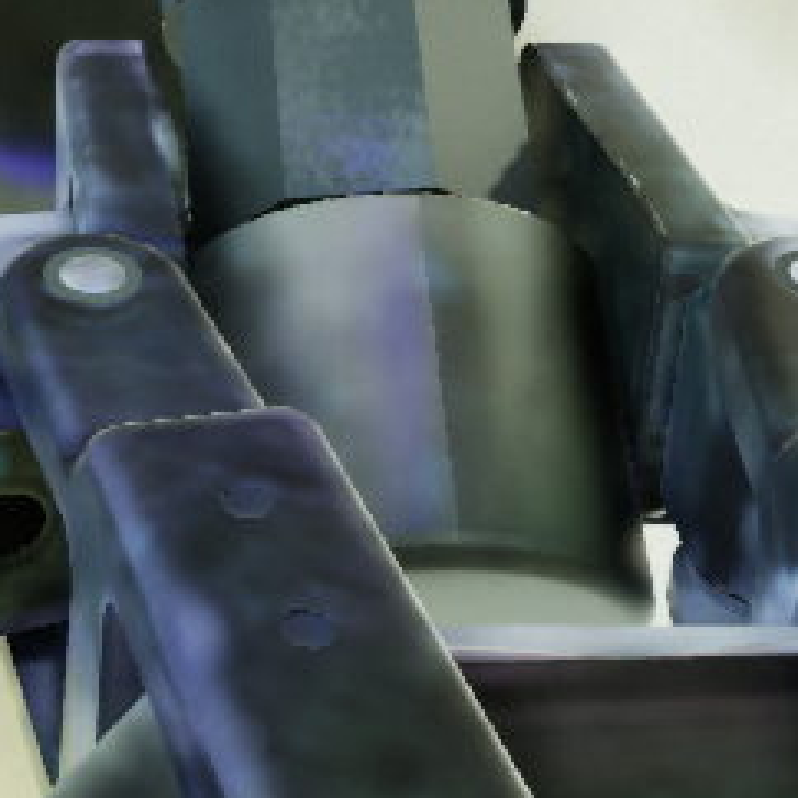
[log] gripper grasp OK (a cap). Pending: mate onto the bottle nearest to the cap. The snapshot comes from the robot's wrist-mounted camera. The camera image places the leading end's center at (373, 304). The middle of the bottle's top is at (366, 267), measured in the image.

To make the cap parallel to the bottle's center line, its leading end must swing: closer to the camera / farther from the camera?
closer
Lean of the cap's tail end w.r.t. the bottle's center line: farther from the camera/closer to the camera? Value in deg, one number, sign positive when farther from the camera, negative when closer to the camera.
-4.5
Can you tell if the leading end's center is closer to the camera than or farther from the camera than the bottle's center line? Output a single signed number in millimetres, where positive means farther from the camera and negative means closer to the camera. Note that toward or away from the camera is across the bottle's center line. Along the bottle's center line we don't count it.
0
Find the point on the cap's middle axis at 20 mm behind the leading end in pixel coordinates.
(402, 565)
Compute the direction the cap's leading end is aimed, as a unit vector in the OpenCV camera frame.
[0.01, -0.81, 0.58]
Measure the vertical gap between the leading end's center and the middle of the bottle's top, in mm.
3 mm
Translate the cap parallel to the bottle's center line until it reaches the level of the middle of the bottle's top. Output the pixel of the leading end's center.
(369, 269)
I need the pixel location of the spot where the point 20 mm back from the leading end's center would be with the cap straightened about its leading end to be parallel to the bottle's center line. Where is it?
(400, 573)
